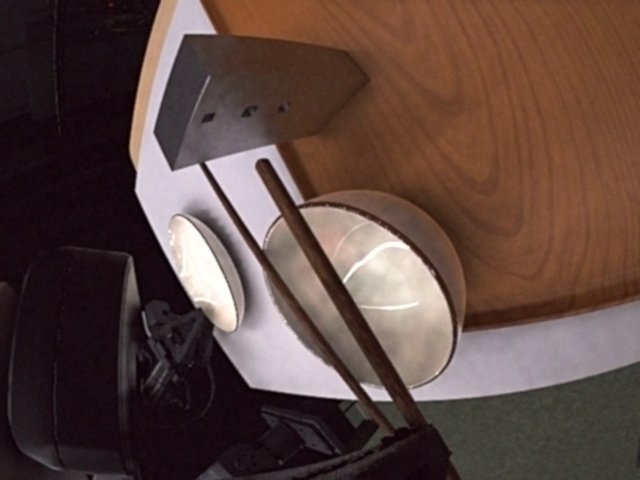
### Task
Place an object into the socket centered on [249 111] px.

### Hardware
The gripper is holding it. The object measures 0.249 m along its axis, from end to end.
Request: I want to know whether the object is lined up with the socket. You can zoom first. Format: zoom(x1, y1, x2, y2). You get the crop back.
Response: zoom(170, 90, 330, 250)
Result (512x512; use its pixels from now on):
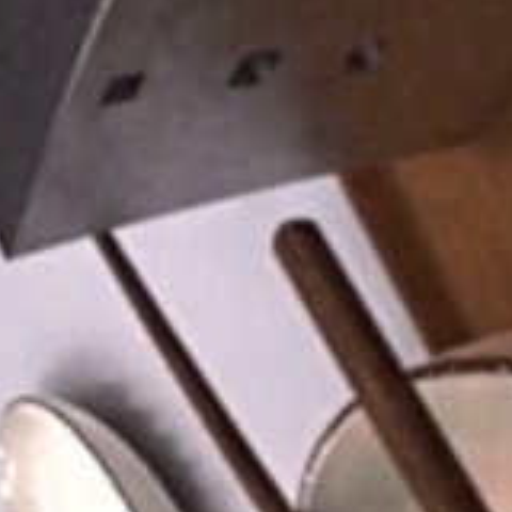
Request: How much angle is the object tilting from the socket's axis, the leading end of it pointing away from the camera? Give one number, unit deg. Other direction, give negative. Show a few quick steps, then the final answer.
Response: If it were straight, the object would be seen about 70° from end-on
It's seen about 54° from end-on
Its rear end leans 70 - 54 = 16° closer to the camera, so its leading end points farther from the camera
Answer: 16
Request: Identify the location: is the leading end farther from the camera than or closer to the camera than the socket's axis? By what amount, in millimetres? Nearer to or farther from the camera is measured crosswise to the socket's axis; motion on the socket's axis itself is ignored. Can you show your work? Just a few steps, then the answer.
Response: Leading end at (291, 232), socket at (254, 69)
Gap along the axis ≈ 21.7 mm
Pushed straight in, it lands at (217, 111)
Its miss has a component of 15.4 px farther from the camera
Scale that way ≈ 3.37 px/mm
Offset = 15.4 / 3.37 = 4.6 mm
Answer: 4.6 mm farther
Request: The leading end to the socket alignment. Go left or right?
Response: right
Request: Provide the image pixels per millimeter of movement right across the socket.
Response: 7.4
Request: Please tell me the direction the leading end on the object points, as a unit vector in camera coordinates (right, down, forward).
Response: [-0.50, -0.82, 0.29]
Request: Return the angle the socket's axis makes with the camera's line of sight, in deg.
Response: 61
